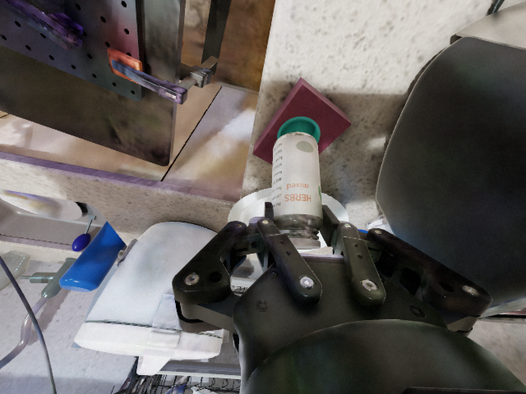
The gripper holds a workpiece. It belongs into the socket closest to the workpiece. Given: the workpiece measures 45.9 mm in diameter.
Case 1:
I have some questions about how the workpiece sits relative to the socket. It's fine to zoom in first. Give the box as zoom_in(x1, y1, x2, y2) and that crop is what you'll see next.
zoom_in(210, 50, 450, 290)
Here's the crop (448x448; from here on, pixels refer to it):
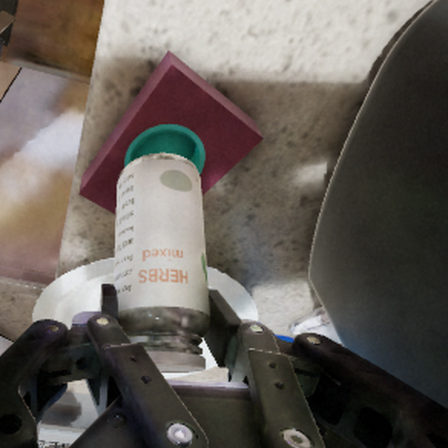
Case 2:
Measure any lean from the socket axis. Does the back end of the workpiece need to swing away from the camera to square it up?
No
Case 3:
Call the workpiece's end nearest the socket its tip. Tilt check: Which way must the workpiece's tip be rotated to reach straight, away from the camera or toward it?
The tip must be rotated 20° away from the camera.
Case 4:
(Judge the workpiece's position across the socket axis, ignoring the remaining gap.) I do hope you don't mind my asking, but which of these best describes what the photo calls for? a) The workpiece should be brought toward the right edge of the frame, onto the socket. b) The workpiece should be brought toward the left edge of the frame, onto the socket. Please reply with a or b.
a
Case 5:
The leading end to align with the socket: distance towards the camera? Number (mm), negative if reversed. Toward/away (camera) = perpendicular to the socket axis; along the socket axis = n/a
-14.2
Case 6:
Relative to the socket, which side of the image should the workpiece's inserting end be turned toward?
Left
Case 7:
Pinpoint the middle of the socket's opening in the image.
(164, 163)
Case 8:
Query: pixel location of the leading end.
(157, 177)
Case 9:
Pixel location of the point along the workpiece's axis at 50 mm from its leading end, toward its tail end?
(159, 258)
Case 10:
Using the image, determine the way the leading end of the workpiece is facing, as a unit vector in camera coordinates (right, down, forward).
[0.05, -0.93, 0.36]
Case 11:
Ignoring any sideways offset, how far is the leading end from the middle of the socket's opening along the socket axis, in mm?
37.9 mm
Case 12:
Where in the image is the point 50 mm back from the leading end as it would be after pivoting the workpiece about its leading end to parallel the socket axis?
(163, 236)
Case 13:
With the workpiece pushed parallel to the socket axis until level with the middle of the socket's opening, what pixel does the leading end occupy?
(154, 145)
